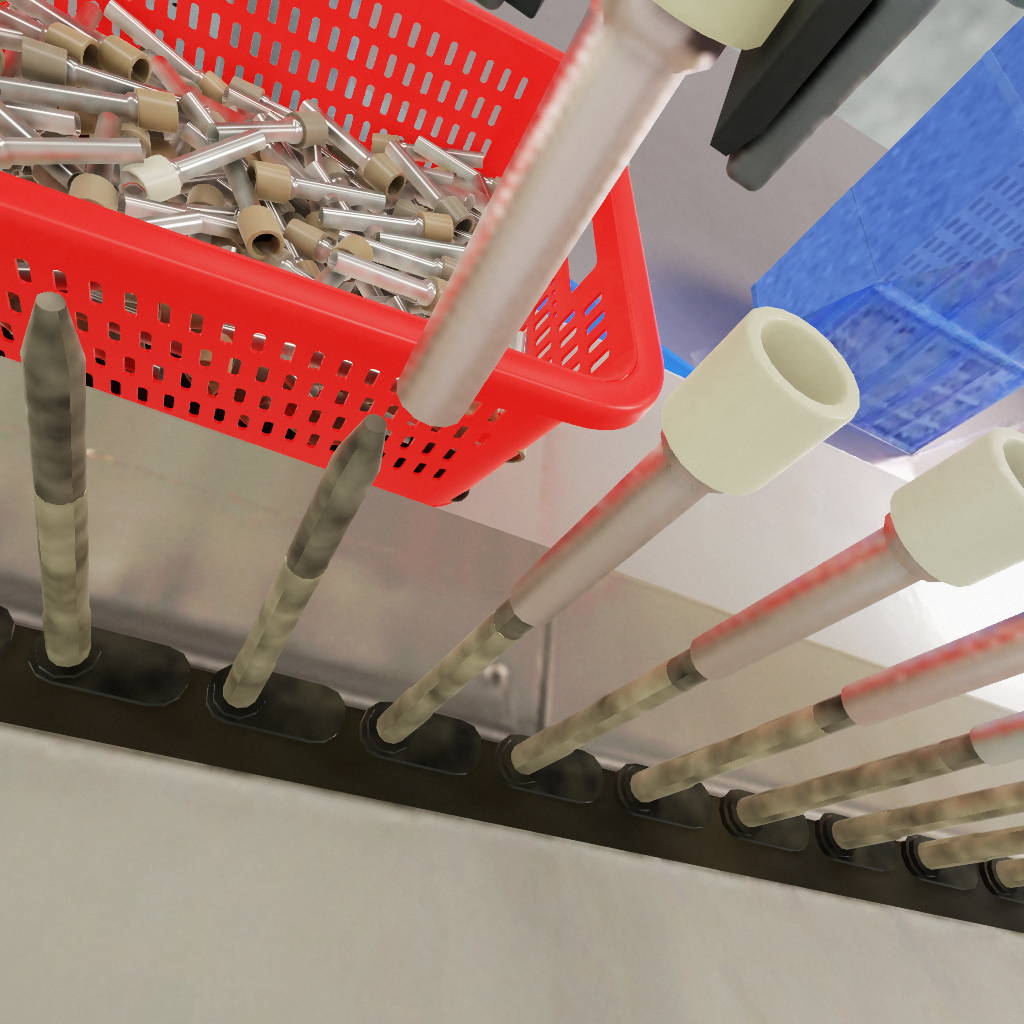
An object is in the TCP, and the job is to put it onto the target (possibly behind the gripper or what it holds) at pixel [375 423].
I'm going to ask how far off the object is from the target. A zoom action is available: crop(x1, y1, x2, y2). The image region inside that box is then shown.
crop(290, 270, 520, 500)
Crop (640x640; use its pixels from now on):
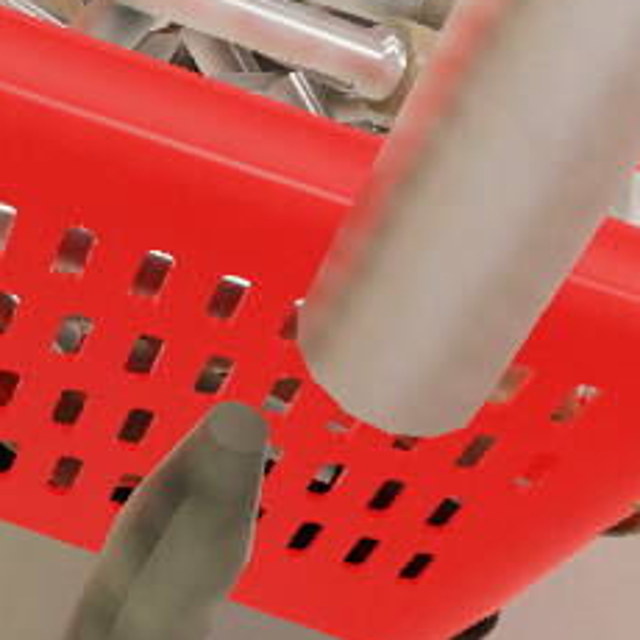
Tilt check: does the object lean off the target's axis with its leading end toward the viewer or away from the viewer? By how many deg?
0.8° toward
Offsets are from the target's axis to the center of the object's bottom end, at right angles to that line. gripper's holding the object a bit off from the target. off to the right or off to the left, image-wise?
to the right
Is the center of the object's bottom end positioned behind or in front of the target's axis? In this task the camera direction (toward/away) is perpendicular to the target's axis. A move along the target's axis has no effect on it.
Behind
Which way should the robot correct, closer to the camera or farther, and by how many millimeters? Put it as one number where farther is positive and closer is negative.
-2.1 mm
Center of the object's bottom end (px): [393, 354]
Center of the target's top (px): [239, 426]
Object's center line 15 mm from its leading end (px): [494, 180]
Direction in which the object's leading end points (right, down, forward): [-0.44, 0.51, 0.74]
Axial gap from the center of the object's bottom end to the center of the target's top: 9.9 mm
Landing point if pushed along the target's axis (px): [337, 451]
